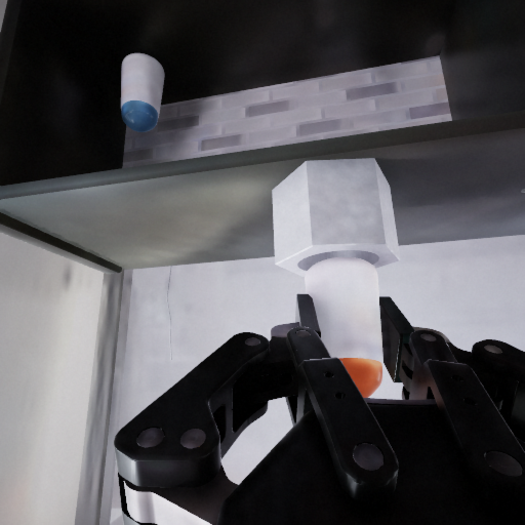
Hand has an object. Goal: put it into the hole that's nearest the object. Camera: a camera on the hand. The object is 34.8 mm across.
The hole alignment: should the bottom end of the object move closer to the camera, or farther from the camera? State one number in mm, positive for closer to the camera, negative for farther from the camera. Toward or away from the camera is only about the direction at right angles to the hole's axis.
0

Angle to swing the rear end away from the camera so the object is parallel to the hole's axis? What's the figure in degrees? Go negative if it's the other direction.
12

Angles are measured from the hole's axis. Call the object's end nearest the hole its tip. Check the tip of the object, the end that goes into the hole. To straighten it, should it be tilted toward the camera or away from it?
Toward the camera

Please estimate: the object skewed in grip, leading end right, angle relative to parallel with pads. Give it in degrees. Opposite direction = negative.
0
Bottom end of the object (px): (340, 271)
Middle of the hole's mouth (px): (337, 262)
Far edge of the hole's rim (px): (338, 272)
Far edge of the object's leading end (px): (341, 284)
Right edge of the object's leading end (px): (375, 268)
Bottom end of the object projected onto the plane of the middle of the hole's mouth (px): (339, 262)
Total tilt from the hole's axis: 12°
